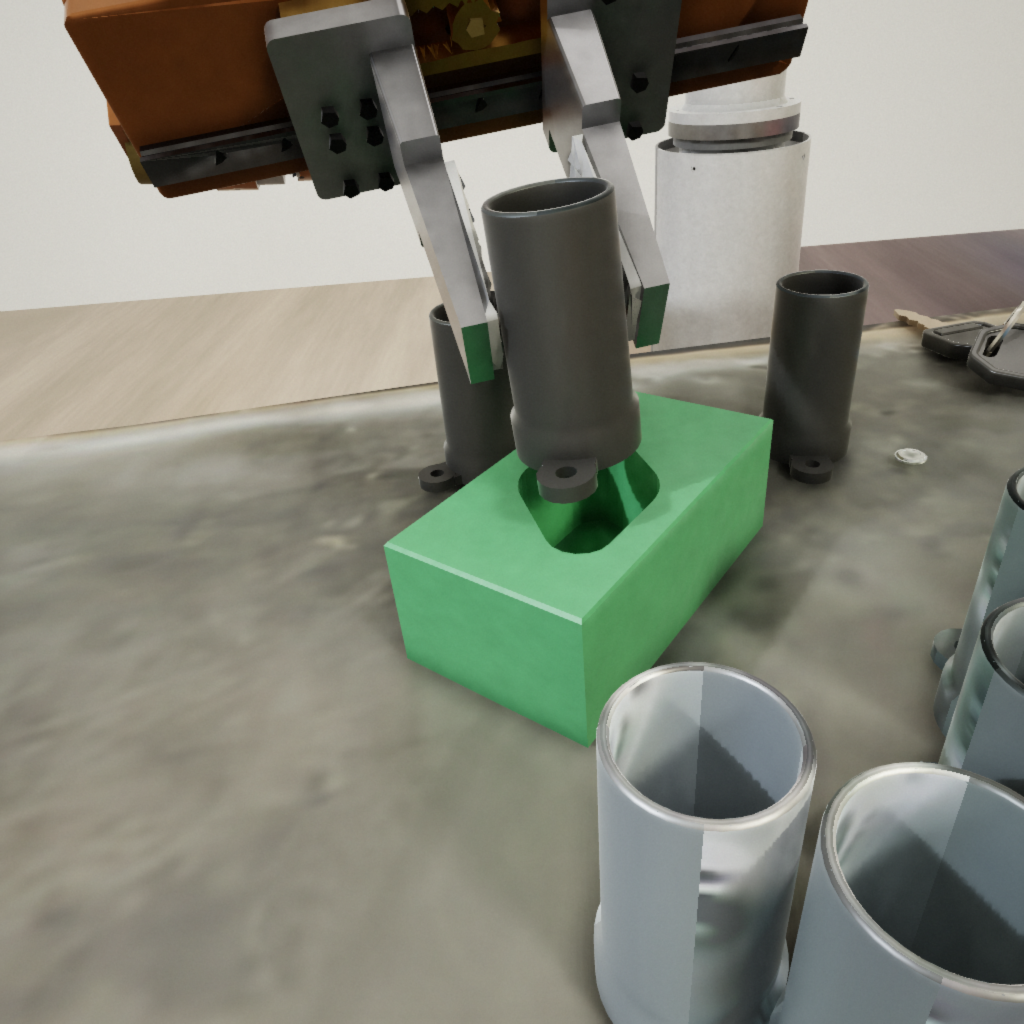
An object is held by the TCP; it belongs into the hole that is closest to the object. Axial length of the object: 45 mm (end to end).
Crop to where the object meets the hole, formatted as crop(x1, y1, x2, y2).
crop(290, 60, 880, 650)
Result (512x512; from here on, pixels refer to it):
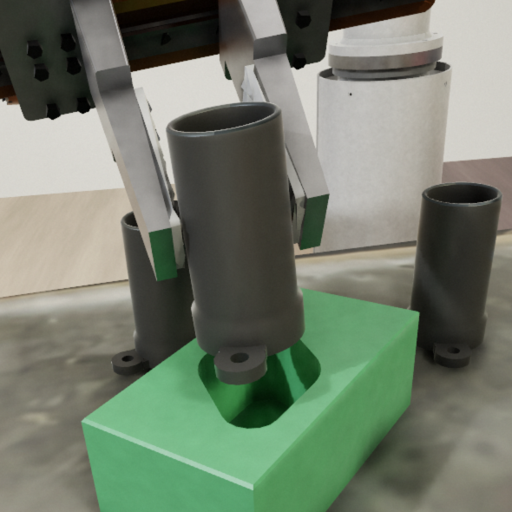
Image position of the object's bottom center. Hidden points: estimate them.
(250, 330)
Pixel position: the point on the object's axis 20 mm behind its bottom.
(239, 244)
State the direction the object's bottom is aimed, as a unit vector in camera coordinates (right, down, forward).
[0.16, 0.82, 0.55]
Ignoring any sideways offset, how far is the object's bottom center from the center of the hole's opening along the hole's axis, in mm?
9.7 mm
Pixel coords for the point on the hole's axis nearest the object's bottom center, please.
(256, 329)
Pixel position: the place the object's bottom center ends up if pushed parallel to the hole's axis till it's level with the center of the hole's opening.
(252, 368)
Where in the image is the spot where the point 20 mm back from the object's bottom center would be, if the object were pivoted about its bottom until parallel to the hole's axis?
(246, 243)
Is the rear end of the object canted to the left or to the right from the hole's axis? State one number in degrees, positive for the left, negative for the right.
4
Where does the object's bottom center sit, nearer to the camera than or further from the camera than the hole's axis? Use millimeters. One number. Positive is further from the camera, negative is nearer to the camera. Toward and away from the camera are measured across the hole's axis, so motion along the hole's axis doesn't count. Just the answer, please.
-0.6
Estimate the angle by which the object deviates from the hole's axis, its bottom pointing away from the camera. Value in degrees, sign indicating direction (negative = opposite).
2
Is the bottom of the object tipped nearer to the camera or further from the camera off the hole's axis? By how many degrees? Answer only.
2° further
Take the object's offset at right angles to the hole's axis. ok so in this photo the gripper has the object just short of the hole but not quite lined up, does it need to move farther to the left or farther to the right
farther to the right
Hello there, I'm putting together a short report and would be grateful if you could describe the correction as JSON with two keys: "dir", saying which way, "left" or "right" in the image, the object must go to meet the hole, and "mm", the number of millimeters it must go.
{"dir": "right", "mm": 1.5}
